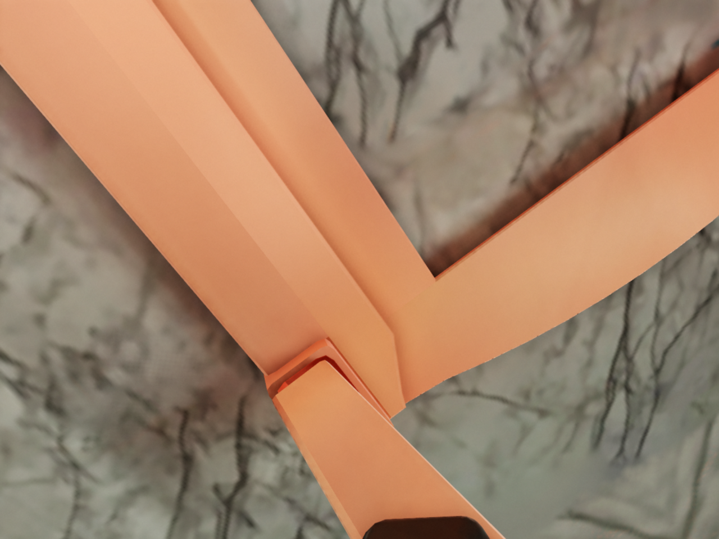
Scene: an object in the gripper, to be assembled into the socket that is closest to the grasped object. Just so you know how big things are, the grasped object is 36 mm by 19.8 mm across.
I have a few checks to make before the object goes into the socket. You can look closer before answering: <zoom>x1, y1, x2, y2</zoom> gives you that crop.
<zoom>210, 259, 490, 539</zoom>
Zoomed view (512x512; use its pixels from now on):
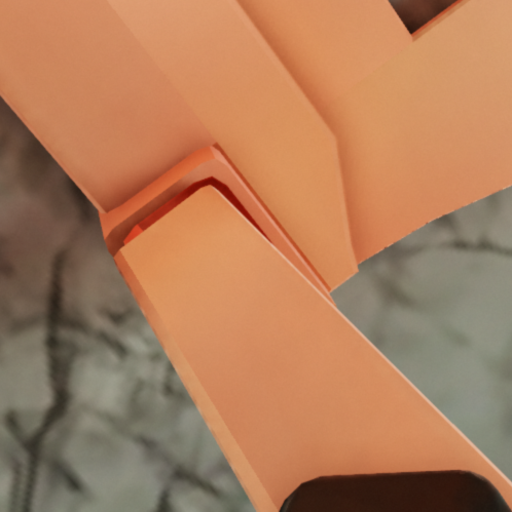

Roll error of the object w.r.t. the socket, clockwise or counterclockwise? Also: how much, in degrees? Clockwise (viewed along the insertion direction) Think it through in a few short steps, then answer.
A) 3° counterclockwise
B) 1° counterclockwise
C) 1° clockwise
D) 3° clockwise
Across its leading end, its midline runs from (172, 340) to (269, 263)
Matched to the socket, that would run from (173, 342) to (268, 261)
So it's rolled about 3° clockwise
Final answer: D

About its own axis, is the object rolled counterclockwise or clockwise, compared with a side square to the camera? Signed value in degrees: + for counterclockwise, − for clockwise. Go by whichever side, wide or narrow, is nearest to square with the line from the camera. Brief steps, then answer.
Across its leading end, its midline runs from (172, 340) to (269, 263)
Square to the camera, that would run from (172, 341) to (269, 263)
So it's rolled about 1° clockwise
Final answer: -1

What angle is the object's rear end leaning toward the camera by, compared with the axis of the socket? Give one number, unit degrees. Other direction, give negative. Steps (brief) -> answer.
Leading end at (221, 301)
50 mm back along its center line: (336, 452)
If it were straight, that would be at (300, 505)
The difference has a component of 30.3 px toward the camera
At about 6.69 px/mm, that's 30.3 / 6.69 = 4.5 mm
Its rear end leans asin(4.5 / 50) = 5° that way, so its leading end points away from the camera
Final answer: 5

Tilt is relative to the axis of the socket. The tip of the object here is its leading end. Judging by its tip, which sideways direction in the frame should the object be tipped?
Right

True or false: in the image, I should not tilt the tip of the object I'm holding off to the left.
True
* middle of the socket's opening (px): (226, 279)
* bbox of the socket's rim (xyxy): [113, 166, 331, 385]
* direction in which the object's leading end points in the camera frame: [-0.32, -0.14, 0.94]
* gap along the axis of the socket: 9.0 mm
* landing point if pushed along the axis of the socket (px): (211, 275)
